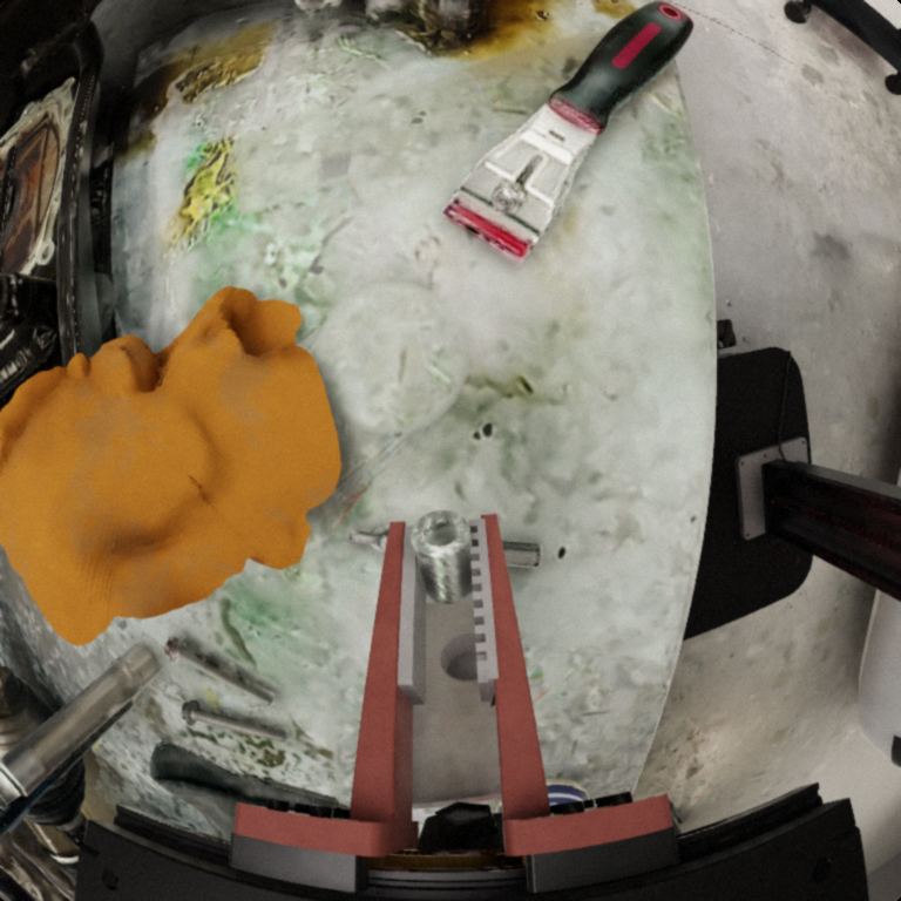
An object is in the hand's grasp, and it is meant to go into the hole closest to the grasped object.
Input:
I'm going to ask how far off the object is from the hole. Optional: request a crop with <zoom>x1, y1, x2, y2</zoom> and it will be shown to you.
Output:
<zoom>390, 470, 630, 710</zoom>
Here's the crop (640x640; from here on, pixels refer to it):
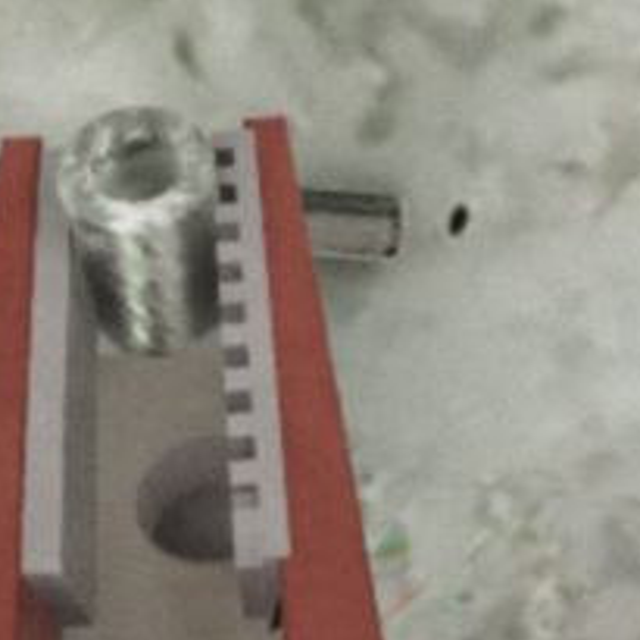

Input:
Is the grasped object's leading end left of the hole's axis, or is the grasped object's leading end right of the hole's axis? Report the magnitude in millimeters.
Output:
0.2 mm left

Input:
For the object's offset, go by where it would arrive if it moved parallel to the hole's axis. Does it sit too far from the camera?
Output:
Yes.

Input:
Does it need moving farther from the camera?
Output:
No.

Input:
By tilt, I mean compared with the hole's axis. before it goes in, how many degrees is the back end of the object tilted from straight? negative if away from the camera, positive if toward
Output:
+5°

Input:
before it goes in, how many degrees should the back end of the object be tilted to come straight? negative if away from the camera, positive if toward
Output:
-5°
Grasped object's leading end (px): (164, 306)
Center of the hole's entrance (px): (209, 501)
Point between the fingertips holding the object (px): (152, 195)
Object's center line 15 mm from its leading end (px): (147, 229)
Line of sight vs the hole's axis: 24°
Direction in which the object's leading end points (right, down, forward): [0.10, 0.72, 0.69]
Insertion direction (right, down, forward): [0.12, 0.77, 0.63]
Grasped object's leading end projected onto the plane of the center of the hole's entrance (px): (197, 458)
